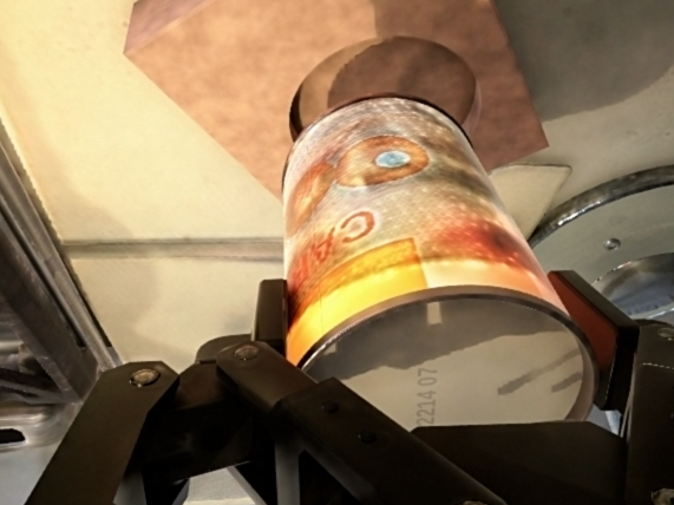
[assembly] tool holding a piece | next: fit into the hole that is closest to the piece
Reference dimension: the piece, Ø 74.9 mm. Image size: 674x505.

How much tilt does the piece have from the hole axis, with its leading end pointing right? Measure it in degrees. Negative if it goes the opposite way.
-3.5

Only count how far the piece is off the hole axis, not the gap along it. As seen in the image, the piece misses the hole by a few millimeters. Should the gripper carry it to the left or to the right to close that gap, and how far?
To the right, 6 mm

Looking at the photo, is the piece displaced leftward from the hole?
Yes

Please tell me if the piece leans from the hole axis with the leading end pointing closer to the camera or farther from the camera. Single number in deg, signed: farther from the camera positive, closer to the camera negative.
+18.0
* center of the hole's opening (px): [385, 121]
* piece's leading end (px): [379, 187]
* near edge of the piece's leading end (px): [361, 94]
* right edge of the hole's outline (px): [481, 103]
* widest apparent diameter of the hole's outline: 195 px
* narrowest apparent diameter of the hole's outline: 147 px
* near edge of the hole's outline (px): [372, 38]
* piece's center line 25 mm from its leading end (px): [389, 222]
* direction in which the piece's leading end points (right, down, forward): [-0.09, -0.60, 0.79]
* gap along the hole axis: 35 mm
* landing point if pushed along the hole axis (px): [369, 123]
